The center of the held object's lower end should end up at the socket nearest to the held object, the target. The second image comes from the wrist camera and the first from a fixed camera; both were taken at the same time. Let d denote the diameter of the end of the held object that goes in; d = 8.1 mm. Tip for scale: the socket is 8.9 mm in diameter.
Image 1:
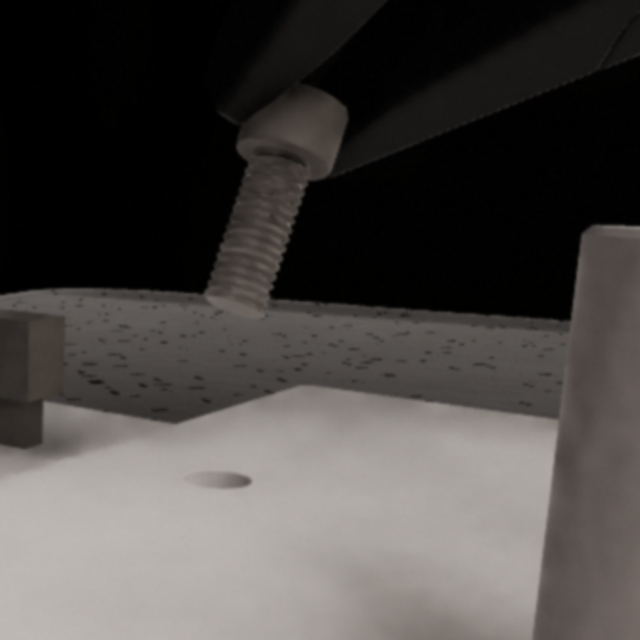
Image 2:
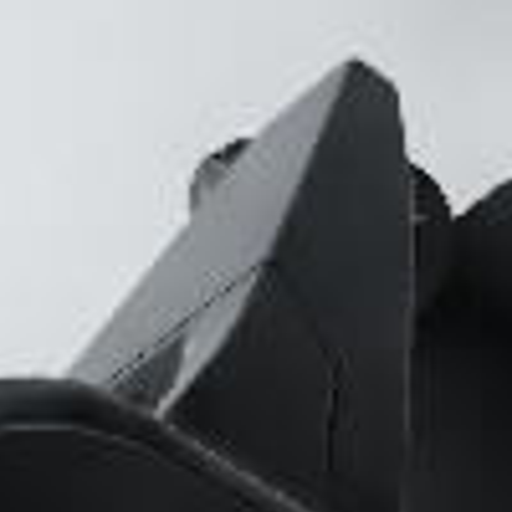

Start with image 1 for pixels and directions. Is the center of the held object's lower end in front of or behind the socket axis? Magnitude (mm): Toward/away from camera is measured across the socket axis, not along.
1.3 mm in front
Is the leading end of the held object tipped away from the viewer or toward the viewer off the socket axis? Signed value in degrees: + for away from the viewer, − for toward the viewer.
-17.9
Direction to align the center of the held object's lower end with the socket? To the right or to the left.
Left
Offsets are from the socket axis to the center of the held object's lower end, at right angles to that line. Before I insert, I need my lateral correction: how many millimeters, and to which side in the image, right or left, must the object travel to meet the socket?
0.9 mm, left
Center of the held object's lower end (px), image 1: [233, 307]
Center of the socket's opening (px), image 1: [217, 478]
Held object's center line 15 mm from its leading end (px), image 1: [269, 198]
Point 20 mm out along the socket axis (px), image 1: [224, 329]
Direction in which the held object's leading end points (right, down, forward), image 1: [-0.32, 0.94, -0.07]
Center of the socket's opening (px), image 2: [248, 181]
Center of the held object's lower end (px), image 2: [232, 193]
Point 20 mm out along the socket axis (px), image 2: [244, 178]
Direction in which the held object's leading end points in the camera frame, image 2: [-0.38, 0.00, 0.92]
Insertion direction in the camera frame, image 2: [-0.01, 0.15, 0.99]
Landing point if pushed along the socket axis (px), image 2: [238, 196]
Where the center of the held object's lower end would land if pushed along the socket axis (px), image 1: [223, 481]
